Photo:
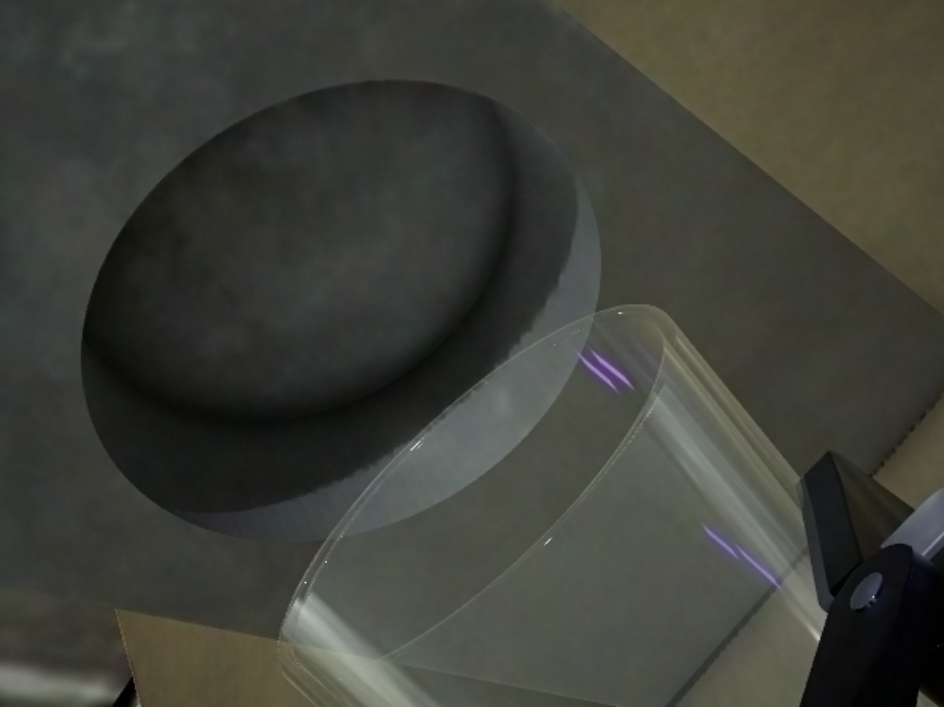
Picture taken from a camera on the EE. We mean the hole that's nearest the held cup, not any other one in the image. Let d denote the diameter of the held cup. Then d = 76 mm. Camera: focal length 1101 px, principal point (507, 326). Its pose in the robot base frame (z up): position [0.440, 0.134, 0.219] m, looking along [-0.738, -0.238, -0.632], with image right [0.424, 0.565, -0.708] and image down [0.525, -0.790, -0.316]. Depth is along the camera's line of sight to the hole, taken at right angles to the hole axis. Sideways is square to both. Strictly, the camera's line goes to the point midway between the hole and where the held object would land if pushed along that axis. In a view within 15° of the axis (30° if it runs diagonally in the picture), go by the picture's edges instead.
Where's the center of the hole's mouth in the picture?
(365, 336)
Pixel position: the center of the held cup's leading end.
(490, 499)
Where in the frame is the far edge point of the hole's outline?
(463, 488)
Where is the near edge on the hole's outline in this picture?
(230, 126)
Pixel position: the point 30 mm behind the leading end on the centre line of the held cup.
(631, 651)
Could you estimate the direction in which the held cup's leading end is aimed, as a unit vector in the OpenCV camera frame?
[-0.66, -0.64, 0.40]
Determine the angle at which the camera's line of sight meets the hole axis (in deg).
39 degrees
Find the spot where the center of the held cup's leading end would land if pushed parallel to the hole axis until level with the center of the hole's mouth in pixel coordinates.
(445, 430)
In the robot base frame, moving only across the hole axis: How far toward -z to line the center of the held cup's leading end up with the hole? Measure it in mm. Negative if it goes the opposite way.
-23
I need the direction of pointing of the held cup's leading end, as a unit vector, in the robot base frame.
[-0.91, 0.04, 0.42]
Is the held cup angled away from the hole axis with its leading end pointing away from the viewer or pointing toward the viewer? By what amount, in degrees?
Toward, 23 degrees
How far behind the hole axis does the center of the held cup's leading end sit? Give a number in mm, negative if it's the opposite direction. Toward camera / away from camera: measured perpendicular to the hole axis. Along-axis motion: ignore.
25
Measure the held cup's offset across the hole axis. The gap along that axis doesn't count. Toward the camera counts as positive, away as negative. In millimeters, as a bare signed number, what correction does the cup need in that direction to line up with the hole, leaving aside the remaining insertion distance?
25
